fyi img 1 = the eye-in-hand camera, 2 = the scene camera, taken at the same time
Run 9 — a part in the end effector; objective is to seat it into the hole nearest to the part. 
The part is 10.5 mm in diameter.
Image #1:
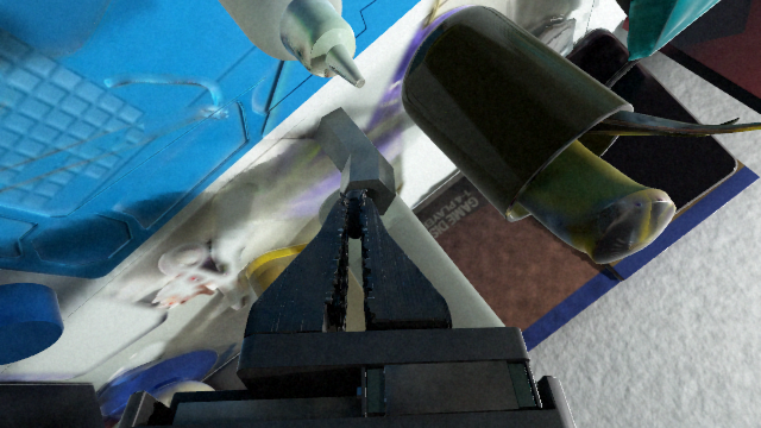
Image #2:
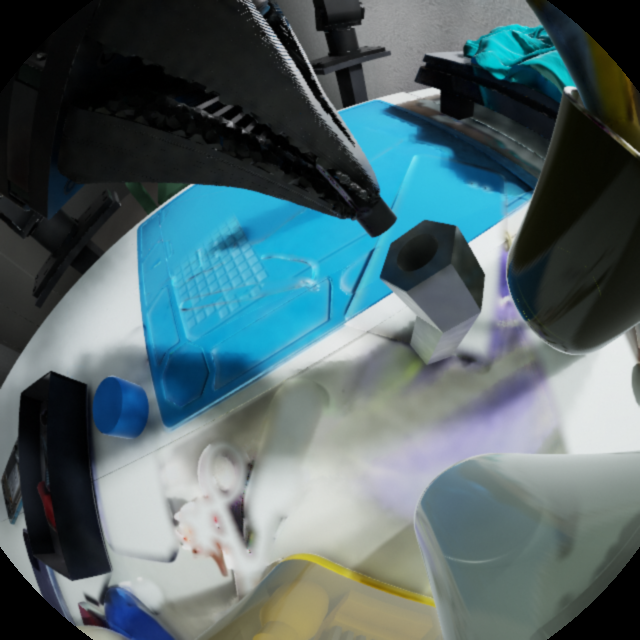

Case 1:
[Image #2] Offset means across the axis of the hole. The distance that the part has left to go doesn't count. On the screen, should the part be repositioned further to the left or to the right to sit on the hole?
It should be repositioned further to the right.
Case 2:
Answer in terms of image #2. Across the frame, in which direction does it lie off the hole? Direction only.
left
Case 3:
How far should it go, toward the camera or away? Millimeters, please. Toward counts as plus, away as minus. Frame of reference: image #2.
+9.3 mm
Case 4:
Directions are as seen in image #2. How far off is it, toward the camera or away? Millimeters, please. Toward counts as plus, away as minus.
-9.3 mm
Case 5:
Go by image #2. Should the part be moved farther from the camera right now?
No
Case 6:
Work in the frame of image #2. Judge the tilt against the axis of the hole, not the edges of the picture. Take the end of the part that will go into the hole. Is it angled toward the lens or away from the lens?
Toward the lens
